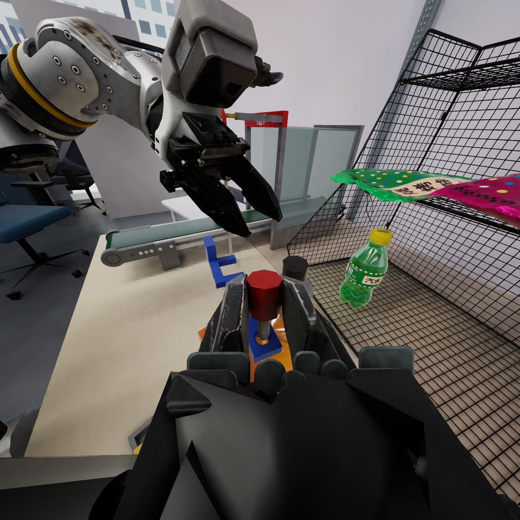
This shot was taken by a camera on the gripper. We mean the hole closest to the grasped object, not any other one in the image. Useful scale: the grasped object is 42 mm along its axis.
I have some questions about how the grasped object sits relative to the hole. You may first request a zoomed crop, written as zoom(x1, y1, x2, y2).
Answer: zoom(210, 270, 310, 370)
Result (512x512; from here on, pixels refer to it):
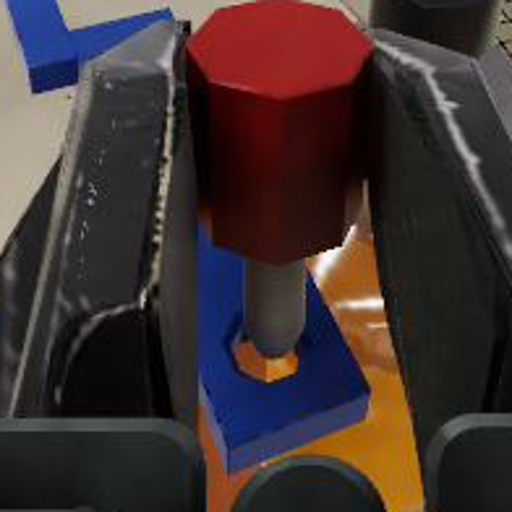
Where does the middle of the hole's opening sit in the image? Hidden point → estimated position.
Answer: (268, 342)
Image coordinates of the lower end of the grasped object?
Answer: (273, 346)
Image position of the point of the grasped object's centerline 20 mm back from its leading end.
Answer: (275, 215)
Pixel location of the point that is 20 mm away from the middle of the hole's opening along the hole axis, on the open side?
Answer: (275, 238)
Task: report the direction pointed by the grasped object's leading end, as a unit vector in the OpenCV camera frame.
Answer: [-0.01, 0.90, 0.44]
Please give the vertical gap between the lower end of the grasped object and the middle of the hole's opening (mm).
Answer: 3 mm
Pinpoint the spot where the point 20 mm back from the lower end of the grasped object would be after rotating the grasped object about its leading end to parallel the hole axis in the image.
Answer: (281, 238)
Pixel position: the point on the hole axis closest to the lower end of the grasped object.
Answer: (268, 329)
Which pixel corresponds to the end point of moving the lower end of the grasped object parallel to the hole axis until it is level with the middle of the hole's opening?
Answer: (272, 359)
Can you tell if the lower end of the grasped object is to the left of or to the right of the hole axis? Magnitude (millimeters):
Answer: right, 1 mm
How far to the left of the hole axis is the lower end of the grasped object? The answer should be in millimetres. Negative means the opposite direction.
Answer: -1
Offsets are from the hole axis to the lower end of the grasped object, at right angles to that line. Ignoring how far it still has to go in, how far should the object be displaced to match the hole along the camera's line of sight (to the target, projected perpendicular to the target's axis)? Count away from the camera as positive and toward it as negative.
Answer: +2 mm
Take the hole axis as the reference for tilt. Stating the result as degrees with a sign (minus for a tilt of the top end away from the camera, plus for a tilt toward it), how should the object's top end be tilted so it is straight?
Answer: +9.1°
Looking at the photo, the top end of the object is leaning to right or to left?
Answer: left
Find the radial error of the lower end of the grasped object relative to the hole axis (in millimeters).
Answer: 2 mm
